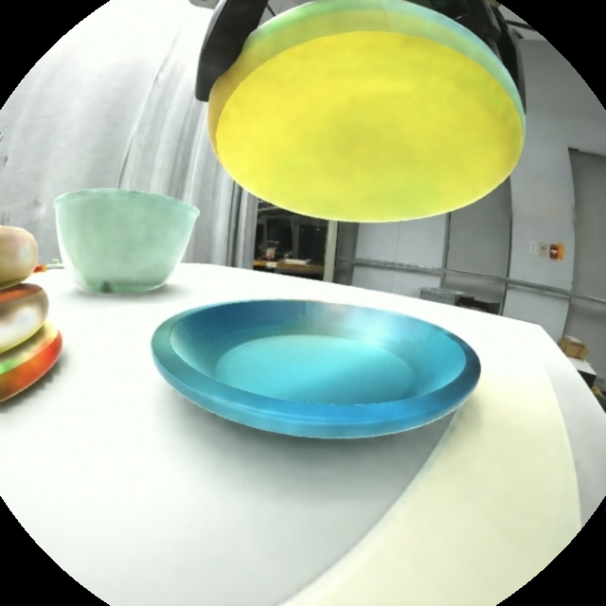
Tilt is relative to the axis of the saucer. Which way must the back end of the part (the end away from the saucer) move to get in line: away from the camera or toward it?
Toward it
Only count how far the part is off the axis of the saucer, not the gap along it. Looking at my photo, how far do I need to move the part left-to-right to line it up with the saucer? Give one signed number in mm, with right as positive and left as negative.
-10.8 mm
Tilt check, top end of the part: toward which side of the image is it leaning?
Left
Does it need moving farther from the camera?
Yes.
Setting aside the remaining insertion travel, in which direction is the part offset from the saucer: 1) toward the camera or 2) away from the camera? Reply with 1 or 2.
1
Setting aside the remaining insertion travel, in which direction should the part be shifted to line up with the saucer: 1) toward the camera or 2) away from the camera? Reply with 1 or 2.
2
